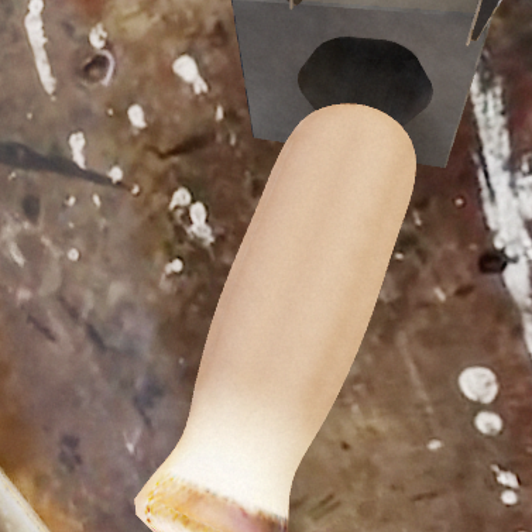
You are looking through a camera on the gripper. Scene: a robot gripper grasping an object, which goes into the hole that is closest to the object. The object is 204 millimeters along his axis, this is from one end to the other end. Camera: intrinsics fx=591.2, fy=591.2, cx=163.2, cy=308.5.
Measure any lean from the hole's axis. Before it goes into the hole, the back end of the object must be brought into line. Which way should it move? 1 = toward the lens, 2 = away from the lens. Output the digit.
1
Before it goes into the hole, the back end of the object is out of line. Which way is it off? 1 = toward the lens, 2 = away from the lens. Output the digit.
2
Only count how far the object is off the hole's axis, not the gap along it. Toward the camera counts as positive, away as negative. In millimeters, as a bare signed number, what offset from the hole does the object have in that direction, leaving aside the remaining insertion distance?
1.6
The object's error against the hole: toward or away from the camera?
Toward
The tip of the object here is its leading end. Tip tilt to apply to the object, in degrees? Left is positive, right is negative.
+2°
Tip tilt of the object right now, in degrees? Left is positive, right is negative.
-2°
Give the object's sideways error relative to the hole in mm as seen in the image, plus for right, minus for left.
+2.5 mm
